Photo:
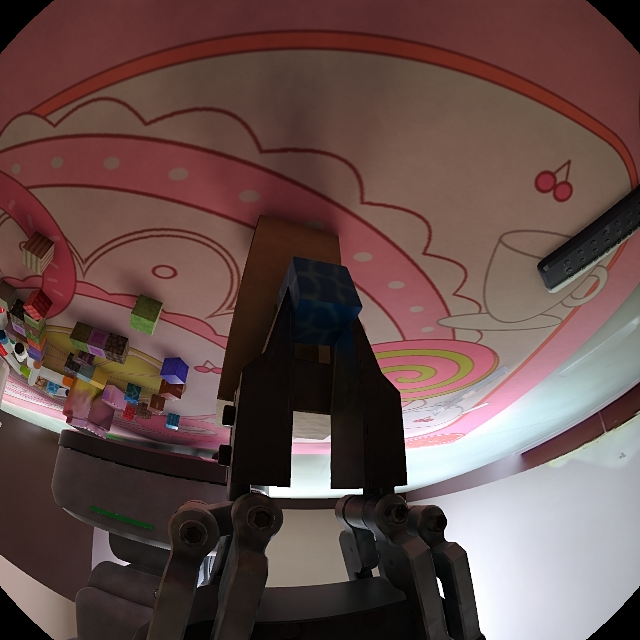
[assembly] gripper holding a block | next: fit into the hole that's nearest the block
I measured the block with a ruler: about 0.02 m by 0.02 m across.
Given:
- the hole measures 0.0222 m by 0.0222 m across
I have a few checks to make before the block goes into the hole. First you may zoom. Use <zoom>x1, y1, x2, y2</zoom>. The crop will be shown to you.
<zoom>250, 280, 370, 400</zoom>
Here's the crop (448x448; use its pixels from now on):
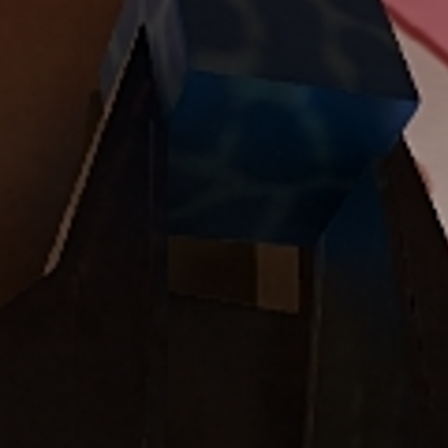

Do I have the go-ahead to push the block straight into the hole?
No. Swing the block's tail end 5.4 deg toward the viewer, pivoting on its leading end. Turn it 8.6 deg clockwise, as seen from its tail end. Then guide it straight in.

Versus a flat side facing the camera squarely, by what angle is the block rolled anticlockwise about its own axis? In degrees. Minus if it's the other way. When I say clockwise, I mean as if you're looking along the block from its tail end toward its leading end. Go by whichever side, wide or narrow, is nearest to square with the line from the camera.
28.4

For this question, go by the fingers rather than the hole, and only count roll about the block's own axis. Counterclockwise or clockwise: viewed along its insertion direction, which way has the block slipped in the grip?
It has slipped counterclockwise in the grip.

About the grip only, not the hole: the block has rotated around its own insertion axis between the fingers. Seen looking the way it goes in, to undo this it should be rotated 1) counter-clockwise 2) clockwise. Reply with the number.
2
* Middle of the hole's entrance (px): (190, 197)
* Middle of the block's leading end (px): (208, 159)
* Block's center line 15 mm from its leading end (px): (266, 43)
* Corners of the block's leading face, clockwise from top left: (95, 70), (283, 95), (327, 252), (115, 236)
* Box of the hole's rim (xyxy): [69, 88, 300, 314]
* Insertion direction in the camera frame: [-0.34, 0.59, 0.73]
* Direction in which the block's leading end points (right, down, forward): [-0.36, 0.65, 0.67]
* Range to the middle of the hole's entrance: 10.5 cm
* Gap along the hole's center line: 6 mm
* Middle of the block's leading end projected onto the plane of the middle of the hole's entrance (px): (189, 195)
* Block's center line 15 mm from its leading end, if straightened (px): (262, 53)
